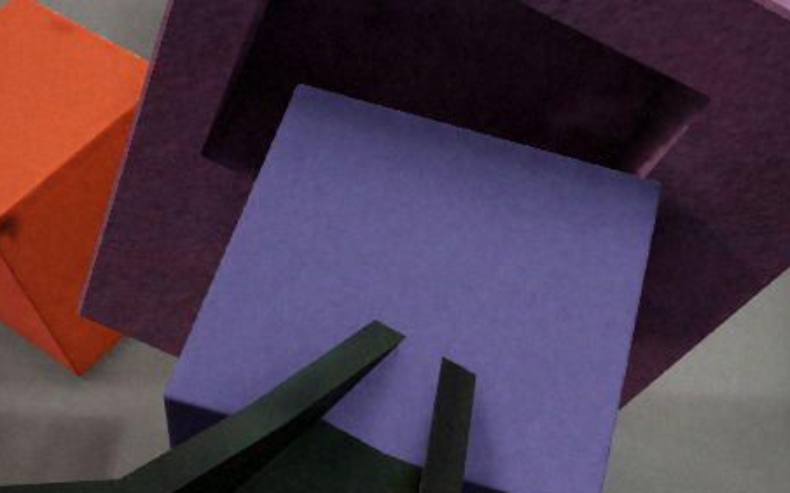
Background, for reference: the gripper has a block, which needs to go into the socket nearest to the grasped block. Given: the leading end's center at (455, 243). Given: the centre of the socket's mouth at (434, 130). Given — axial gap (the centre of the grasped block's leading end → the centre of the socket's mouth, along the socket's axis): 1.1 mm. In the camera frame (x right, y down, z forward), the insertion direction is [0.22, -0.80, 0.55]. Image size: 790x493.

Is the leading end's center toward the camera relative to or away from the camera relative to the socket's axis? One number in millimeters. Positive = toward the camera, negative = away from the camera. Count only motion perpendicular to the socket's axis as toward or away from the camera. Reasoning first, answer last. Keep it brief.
Leading end at (455, 243), socket at (434, 130)
Gap along the axis ≈ 1.1 mm
Pushed straight in, it lands at (457, 239)
Its miss has a component of 94.4 px away from the camera
Scale that way ≈ 3.83 px/mm
Offset = 94.4 / 3.83 = 24.6 mm
So: -24.6
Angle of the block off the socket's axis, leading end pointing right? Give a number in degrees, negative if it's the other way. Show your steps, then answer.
Leading end at (455, 243)
30 mm back along its center line: (411, 384)
If it were straight, that would be at (409, 384)
The difference has a component of 1.3 px right
At about 6.2 px/mm, that's 1.3 / 6.2 = 0.2 mm
Its tail end leans asin(0.2 / 30) = 0° that way
So: 0
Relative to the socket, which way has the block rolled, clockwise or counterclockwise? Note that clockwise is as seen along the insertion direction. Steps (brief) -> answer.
Across its leading end, its midline runs from (290, 195) to (619, 291)
Matched to the socket, that would run from (297, 169) to (604, 313)
So it's rolled about 14° counterclockwise
So: Counterclockwise
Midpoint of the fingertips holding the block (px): (441, 399)
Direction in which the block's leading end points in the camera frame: [0.22, -0.80, 0.56]
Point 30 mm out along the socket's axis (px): (381, 276)
